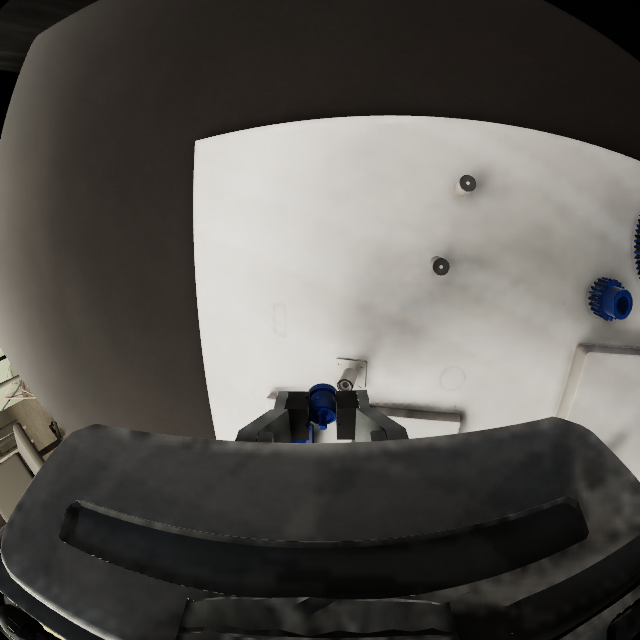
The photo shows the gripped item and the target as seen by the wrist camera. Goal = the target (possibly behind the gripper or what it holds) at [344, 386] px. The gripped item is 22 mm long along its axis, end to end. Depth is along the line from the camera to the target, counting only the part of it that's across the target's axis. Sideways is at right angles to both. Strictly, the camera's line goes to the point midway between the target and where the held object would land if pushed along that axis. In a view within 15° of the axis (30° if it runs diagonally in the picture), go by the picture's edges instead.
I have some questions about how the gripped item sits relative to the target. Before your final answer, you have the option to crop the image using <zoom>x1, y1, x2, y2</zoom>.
<zoom>260, 370, 360, 470</zoom>
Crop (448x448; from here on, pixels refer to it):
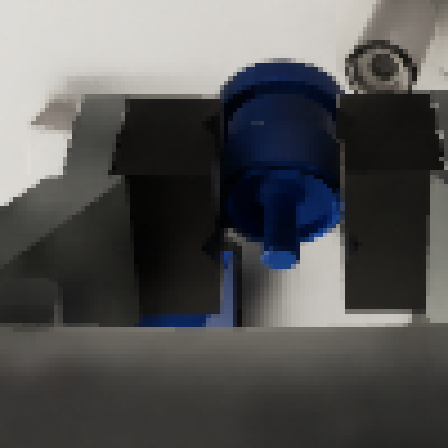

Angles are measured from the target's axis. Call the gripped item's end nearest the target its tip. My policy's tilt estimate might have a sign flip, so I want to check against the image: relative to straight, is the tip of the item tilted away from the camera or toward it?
The tip is tilted toward the camera.

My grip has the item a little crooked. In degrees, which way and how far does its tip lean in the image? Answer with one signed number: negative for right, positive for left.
19.5°

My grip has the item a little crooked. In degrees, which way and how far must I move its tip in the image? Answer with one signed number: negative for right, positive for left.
-19.5°

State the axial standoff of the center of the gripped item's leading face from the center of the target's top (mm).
10.6

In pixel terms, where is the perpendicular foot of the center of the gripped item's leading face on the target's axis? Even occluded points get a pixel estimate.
(360, 119)

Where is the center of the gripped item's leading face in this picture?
(281, 105)

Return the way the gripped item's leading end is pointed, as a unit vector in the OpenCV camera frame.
[0.01, -0.51, 0.86]

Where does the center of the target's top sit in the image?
(379, 75)

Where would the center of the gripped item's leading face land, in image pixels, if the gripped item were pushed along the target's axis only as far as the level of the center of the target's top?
(306, 62)

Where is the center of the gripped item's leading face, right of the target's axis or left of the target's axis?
Left

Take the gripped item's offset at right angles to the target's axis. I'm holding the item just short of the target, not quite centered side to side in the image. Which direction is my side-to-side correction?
Rightward.

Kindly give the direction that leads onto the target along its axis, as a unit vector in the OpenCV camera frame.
[0.27, -0.25, 0.93]
